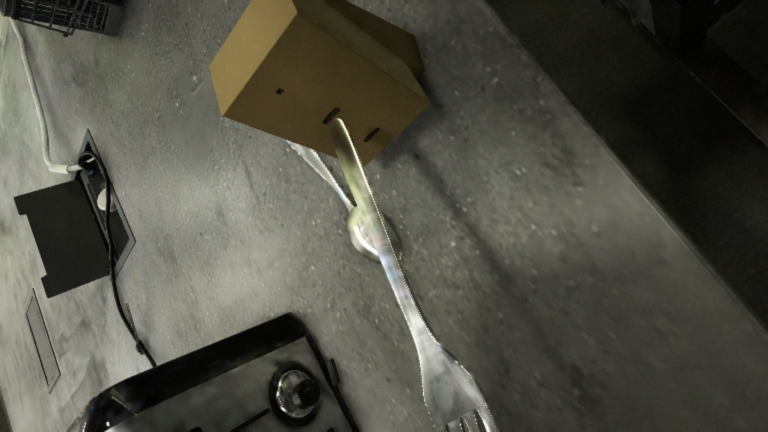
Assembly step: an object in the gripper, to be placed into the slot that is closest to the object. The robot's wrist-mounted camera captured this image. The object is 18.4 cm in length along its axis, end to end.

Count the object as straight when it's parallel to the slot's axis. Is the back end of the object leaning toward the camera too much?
Yes

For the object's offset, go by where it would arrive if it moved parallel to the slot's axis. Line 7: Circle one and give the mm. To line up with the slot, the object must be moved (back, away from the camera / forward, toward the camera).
Back, away from the camera, 11 mm

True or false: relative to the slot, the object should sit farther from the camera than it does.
True

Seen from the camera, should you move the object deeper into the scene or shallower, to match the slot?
Deeper
